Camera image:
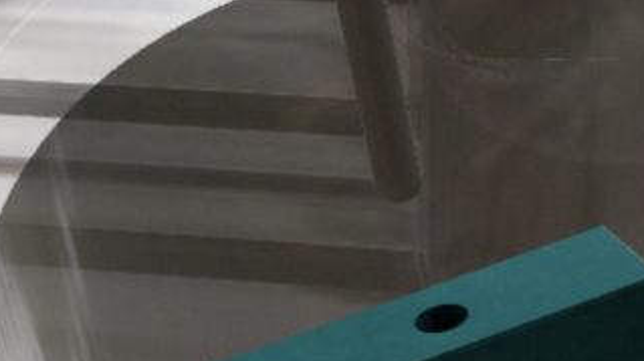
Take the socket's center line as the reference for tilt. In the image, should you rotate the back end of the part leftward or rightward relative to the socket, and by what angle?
Leftward, 2°
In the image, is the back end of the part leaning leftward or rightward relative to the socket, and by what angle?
Rightward, 2°
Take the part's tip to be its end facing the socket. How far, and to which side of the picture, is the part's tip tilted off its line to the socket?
2° to the left
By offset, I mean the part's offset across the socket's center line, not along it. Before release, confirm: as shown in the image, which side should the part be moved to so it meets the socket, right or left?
Right
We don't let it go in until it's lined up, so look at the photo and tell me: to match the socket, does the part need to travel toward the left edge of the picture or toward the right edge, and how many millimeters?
Toward the right edge, 1 mm
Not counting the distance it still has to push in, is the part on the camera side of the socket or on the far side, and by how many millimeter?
On the far side, 6 mm.
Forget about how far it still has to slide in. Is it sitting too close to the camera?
No
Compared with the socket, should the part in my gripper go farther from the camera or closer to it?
It should go closer to the camera.
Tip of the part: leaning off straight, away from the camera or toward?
Toward
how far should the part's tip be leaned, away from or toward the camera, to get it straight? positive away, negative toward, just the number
+2°
